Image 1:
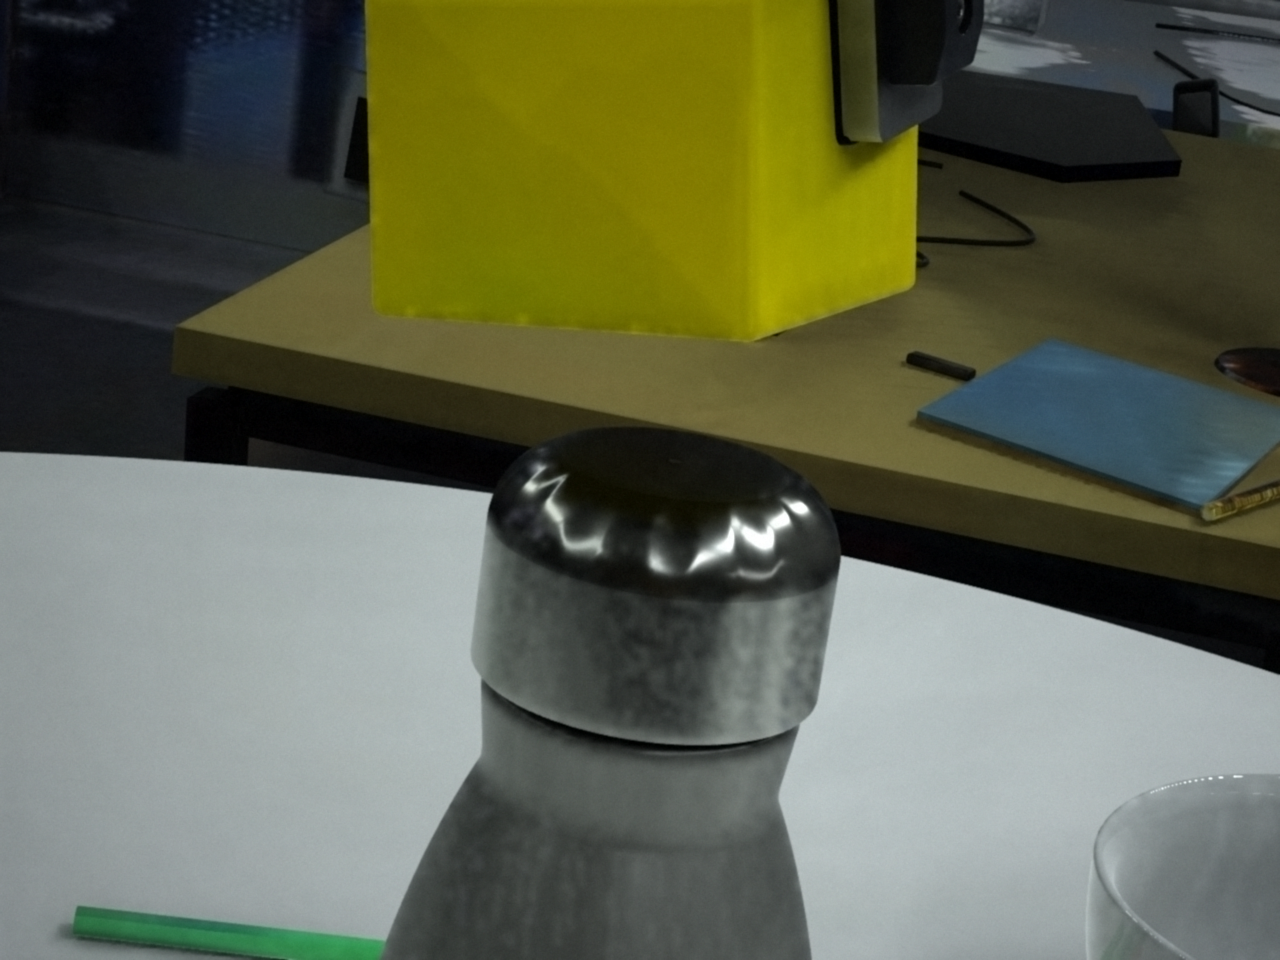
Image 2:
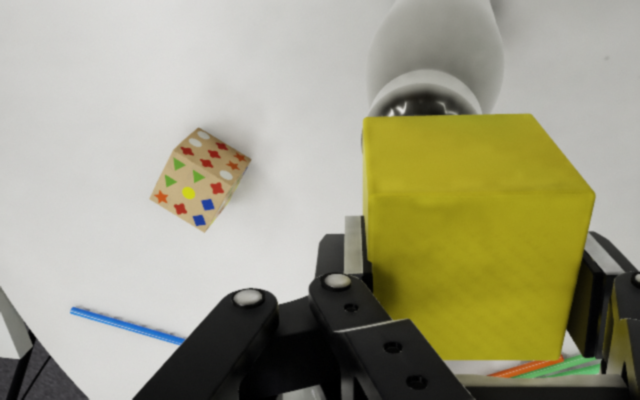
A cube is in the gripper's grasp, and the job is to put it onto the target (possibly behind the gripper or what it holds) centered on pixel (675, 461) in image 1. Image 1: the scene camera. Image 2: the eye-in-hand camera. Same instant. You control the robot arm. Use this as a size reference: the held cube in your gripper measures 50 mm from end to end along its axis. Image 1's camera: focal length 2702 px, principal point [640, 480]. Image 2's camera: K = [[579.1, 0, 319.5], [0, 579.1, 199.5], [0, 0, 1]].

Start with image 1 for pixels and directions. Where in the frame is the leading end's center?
[652, 303]
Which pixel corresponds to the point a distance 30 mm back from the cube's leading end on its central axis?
[651, 50]
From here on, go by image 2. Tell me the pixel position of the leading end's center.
[441, 188]
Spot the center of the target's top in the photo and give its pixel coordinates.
[419, 153]
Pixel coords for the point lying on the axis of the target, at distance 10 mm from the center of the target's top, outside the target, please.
[417, 165]
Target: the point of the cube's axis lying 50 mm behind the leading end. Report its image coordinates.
[472, 285]
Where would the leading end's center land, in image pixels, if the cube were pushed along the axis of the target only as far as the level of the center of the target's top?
[443, 166]
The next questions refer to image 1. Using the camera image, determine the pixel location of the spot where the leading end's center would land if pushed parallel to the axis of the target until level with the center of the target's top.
[633, 437]
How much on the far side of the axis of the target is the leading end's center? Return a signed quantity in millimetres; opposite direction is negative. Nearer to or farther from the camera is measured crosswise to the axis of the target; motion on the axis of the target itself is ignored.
+7.2
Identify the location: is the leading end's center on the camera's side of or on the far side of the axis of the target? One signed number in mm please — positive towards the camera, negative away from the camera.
-7.2
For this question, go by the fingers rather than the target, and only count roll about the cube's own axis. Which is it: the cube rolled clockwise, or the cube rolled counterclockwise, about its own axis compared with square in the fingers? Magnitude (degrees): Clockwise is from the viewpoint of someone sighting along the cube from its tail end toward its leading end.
clockwise, 0.4°
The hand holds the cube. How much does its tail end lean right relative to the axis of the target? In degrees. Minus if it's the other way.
-8.2
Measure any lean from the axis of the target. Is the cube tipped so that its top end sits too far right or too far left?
left
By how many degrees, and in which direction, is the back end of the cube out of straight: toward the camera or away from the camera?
5.8°, away from the camera
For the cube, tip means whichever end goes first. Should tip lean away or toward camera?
away
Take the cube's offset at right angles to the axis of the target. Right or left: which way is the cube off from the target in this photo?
It's off to the left.
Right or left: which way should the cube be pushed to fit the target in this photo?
It should be pushed to the right.
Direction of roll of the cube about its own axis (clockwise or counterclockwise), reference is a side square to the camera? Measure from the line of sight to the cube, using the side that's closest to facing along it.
clockwise
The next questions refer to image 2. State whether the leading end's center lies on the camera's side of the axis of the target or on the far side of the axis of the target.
far side
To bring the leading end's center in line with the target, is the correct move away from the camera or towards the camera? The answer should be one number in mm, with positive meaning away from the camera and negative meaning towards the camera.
-3.9
